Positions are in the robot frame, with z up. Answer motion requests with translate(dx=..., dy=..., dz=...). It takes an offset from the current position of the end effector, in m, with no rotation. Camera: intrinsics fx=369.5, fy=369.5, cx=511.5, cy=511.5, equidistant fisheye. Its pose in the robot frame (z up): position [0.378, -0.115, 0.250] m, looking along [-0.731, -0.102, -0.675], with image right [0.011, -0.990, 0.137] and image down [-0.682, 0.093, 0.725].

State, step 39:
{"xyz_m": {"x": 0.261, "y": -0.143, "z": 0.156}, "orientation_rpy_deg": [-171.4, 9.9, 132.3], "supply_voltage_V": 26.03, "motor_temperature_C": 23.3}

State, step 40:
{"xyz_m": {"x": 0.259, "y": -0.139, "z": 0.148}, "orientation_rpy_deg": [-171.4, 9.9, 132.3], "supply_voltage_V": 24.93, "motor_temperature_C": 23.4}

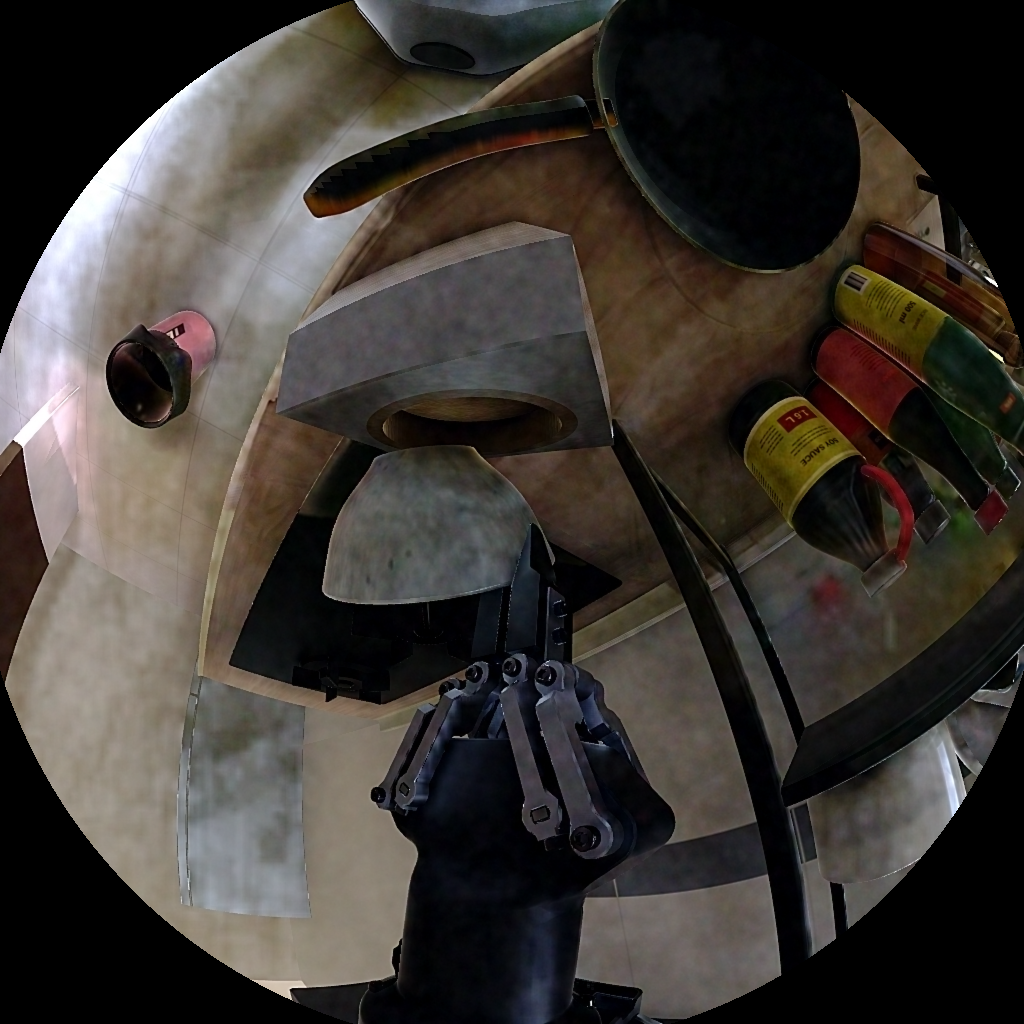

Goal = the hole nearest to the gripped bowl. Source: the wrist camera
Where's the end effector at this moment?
{"x": 0.259, "y": -0.139, "z": 0.148}

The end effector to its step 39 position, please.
translate(dx=0.002, dy=-0.004, dz=0.008)
